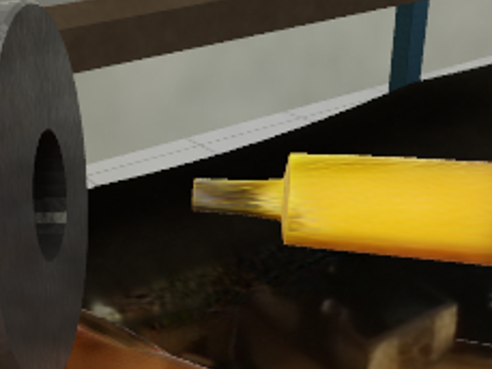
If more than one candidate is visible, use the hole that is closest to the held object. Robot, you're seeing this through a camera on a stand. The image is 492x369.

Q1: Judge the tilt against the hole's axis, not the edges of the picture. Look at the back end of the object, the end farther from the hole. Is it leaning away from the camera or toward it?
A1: Toward it
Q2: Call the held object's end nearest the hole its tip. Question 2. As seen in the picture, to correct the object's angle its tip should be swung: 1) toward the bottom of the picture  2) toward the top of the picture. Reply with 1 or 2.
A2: 1
